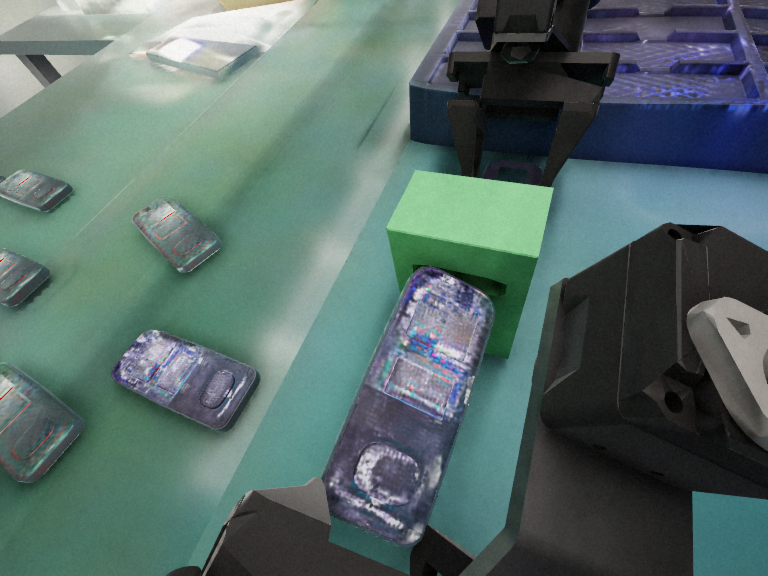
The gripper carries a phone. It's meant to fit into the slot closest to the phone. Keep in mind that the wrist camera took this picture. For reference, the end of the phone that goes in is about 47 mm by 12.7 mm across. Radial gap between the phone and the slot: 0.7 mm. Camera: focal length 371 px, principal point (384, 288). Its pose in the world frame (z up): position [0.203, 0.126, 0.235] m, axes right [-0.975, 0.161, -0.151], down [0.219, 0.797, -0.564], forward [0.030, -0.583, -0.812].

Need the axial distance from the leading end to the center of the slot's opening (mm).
1.6 mm
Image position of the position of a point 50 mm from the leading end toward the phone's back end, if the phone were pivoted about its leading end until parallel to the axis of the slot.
(426, 370)
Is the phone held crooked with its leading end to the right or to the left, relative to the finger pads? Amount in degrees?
Right, 1°
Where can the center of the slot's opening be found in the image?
(457, 279)
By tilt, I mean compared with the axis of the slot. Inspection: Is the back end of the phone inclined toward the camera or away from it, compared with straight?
The back end is inclined 7° away from the camera.
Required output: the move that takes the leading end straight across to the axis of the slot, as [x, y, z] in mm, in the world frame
[0.1, 0.0, -0.5]
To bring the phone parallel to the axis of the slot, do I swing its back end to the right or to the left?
Right
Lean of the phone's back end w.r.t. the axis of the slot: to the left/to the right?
Left
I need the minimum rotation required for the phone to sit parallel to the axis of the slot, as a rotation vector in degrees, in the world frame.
[5, -3, 3]
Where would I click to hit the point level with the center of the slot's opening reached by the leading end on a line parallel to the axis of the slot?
(457, 279)
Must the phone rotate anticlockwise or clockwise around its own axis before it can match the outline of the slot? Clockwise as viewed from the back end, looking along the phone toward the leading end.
Anticlockwise
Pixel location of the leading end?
(456, 281)
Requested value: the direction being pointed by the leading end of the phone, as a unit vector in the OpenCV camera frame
[0.39, -0.84, 0.37]
